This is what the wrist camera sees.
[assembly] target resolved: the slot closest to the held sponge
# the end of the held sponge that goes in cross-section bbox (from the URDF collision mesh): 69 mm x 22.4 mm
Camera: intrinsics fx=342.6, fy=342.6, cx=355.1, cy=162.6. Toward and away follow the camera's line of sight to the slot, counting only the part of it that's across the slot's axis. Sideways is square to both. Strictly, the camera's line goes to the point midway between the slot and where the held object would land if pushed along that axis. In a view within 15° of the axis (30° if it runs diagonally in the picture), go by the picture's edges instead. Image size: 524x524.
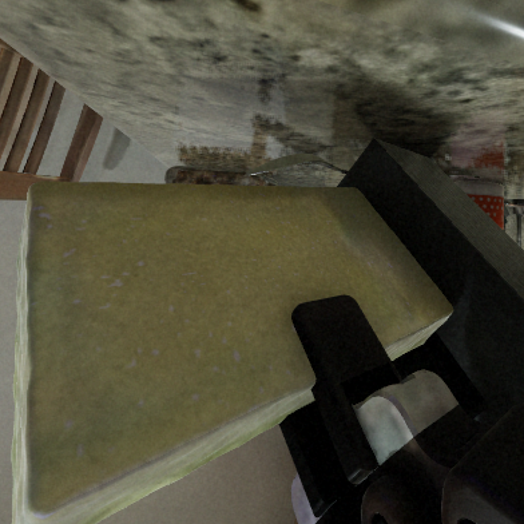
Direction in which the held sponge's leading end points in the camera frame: [0.69, 0.07, 0.72]
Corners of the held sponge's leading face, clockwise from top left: [358, 186], [457, 309], [423, 342], [337, 219]
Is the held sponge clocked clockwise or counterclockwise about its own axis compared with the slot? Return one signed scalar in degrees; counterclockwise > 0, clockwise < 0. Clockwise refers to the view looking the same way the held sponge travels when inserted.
+1
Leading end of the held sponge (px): [387, 257]
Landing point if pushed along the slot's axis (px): [390, 256]
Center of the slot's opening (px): [402, 332]
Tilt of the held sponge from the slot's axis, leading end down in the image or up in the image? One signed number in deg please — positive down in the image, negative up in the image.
-3
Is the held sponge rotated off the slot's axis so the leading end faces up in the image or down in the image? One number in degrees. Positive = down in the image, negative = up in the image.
-3
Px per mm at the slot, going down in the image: 2.7
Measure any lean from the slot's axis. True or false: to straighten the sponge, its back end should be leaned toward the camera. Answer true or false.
true
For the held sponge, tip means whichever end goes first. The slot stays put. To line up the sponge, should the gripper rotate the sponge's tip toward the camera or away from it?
Rotate the tip 5° away from the camera.
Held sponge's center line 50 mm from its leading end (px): [294, 276]
